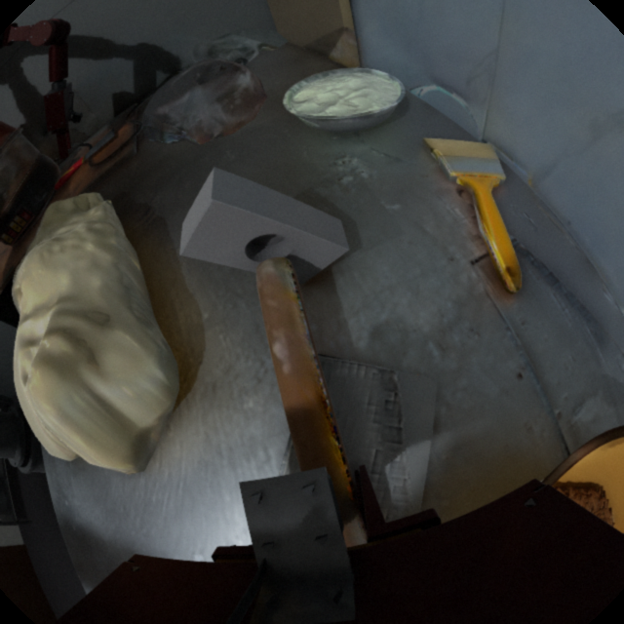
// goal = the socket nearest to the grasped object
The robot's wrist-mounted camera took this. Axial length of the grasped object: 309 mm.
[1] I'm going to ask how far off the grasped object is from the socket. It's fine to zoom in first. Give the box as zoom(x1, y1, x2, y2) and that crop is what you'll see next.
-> zoom(120, 200, 320, 400)
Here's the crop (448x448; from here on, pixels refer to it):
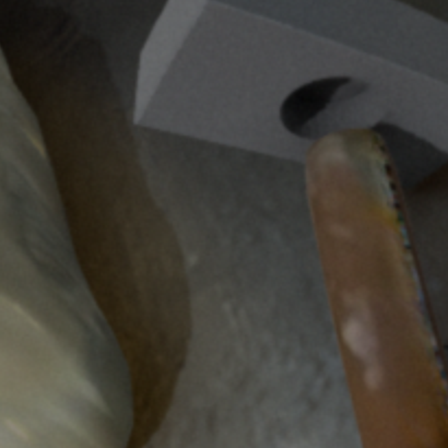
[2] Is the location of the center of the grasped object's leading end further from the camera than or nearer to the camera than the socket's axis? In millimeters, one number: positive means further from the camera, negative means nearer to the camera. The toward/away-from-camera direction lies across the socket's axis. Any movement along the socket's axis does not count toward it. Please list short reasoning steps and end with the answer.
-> Leading end at (343, 146), socket at (333, 111)
Gap along the axis ≈ 6.8 mm
Pushed straight in, it lands at (341, 128)
Its miss has a component of 17.7 px further from the camera
Scale that way ≈ 1.89 px/mm
Offset = 17.7 / 1.89 = 9.4 mm
Final answer: 9.4
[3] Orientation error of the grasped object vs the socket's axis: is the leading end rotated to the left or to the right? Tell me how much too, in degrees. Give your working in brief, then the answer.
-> Leading end at (343, 146)
50 mm back along its center line: (381, 298)
If it were straight, that would be at (363, 299)
The difference has a component of 18.5 px to the right
At about 3.64 px/mm, that's 18.5 / 3.64 = 5.1 mm
Its back end leans asin(5.1 / 50) = 6° that way, so its leading end points to the left
Final answer: 6° left
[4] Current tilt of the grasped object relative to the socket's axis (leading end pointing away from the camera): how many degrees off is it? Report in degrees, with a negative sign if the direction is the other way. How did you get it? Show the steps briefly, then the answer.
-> Leading end at (343, 146)
50 mm back along its center line: (381, 298)
If it were straight, that would be at (363, 299)
The difference has a component of 2.1 px further from the camera
At about 1.21 px/mm, that's 2.1 / 1.21 = 1.7 mm
Its back end leans asin(1.7 / 50) = 2° that way, so its leading end points nearer to the camera
Final answer: -2
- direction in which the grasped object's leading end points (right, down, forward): [-0.26, -0.90, 0.34]
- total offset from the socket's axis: 9.5 mm
